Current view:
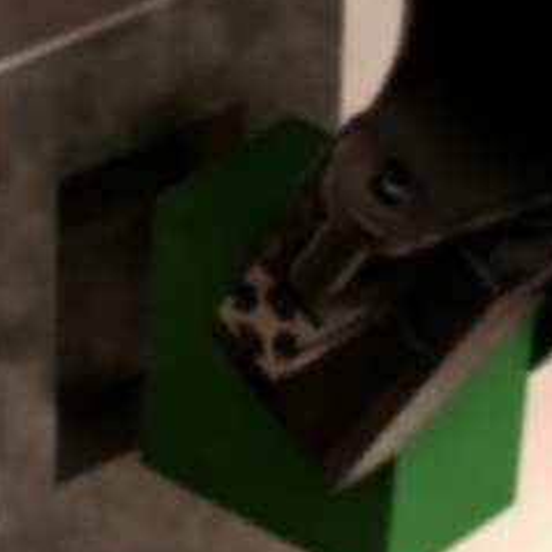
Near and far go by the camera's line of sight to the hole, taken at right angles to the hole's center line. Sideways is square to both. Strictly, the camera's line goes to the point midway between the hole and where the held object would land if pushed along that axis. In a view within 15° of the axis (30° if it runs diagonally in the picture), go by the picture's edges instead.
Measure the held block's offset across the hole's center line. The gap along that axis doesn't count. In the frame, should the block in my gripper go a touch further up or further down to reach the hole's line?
down

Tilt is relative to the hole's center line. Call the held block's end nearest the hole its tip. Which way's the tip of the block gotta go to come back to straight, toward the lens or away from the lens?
Away

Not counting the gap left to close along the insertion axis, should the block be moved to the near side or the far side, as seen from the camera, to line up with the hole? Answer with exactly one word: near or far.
near

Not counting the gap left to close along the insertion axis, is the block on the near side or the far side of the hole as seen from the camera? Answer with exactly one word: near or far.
far

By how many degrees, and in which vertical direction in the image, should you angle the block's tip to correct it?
4° up

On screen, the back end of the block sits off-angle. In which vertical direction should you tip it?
Down

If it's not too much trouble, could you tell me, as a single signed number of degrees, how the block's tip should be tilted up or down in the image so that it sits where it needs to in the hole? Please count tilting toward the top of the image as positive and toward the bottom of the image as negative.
+4°
